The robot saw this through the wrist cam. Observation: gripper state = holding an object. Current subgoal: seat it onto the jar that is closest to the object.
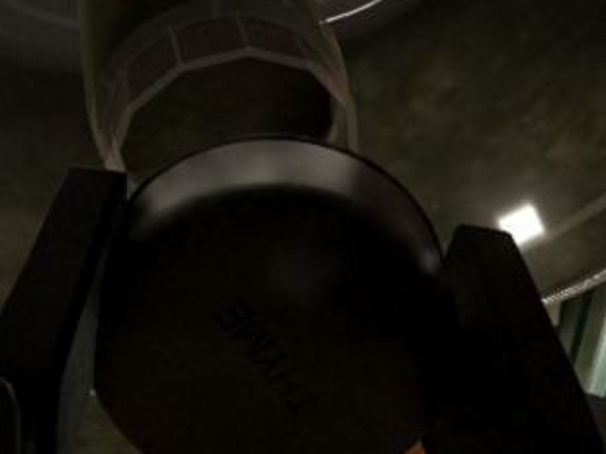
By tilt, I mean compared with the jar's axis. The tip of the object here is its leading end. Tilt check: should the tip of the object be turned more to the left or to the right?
left
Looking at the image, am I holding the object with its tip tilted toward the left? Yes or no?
No
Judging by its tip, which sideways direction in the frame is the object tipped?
Right
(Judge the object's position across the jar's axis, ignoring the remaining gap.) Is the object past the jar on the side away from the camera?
Yes
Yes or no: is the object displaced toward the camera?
No
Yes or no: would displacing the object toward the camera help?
Yes
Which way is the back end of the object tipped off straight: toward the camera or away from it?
The back end is tipped toward the camera.
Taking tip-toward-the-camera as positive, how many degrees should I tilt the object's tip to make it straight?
19 degrees
